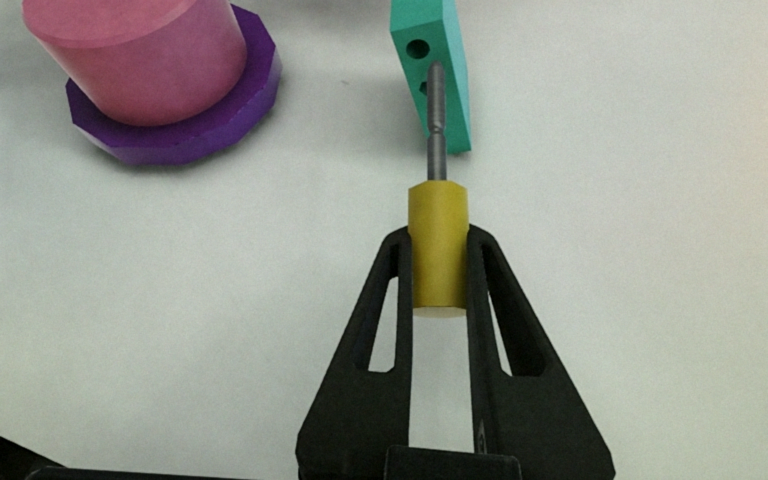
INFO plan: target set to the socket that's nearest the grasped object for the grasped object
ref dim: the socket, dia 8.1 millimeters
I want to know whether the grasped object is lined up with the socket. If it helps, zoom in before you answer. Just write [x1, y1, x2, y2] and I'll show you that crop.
[370, 0, 500, 130]
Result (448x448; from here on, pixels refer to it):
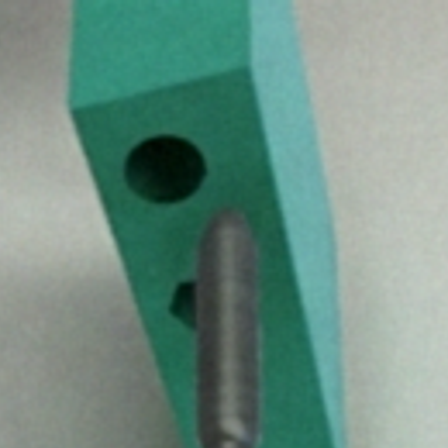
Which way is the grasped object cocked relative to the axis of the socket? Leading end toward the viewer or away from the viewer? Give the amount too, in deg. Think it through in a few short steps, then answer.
If it were straight, the grasped object would be seen about 41° from end-on
It's seen about 49° from end-on
Its tail end leans 49 - 41 = 8° away from the viewer, so its leading end points toward the viewer
So: 8° toward
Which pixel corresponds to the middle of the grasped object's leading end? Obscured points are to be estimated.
[226, 218]
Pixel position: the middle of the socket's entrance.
[164, 170]
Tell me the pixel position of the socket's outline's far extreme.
[165, 204]
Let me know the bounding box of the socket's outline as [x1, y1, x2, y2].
[123, 135, 205, 204]
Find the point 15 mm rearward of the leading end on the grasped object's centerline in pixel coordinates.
[228, 348]
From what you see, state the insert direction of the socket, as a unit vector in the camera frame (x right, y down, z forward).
[0.05, -0.89, 0.45]
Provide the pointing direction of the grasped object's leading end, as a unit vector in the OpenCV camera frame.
[0.03, -0.94, 0.33]
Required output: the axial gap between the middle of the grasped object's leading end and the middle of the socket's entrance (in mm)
7.2
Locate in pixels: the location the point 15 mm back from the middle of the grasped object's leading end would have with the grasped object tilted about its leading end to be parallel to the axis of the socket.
[227, 334]
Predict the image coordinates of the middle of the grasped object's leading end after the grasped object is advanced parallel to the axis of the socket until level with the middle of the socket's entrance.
[226, 166]
